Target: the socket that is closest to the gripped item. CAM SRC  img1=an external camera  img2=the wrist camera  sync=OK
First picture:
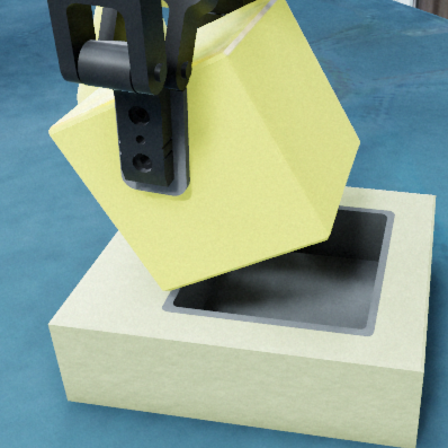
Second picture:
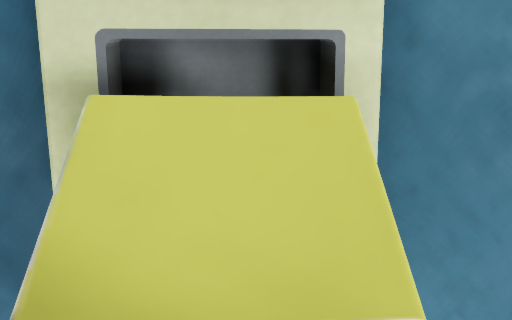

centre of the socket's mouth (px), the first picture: [289, 255]
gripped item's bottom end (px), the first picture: [270, 214]
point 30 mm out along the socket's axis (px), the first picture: [288, 192]
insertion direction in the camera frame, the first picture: [-0.02, 0.87, 0.50]
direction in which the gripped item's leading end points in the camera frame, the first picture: [0.43, 0.82, 0.37]
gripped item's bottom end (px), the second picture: [223, 187]
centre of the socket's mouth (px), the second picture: [224, 149]
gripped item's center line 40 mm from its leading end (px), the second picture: [223, 299]
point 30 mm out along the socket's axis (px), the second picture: [226, 172]
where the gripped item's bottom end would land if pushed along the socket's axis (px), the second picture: [222, 171]
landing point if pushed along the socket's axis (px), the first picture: [271, 252]
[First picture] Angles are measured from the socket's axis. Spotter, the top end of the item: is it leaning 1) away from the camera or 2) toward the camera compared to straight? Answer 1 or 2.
1
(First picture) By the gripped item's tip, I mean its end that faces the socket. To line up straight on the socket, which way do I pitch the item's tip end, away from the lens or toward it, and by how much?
Away from the lens, 9°
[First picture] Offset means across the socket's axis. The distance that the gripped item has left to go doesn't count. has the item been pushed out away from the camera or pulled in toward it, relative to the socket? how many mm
pushed out away from the camera, 2.6 mm
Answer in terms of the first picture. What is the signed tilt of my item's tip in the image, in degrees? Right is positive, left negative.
26°
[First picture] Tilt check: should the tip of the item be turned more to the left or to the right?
left
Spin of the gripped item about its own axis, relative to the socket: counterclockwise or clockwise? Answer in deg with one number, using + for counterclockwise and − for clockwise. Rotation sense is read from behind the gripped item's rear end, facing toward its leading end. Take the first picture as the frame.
0
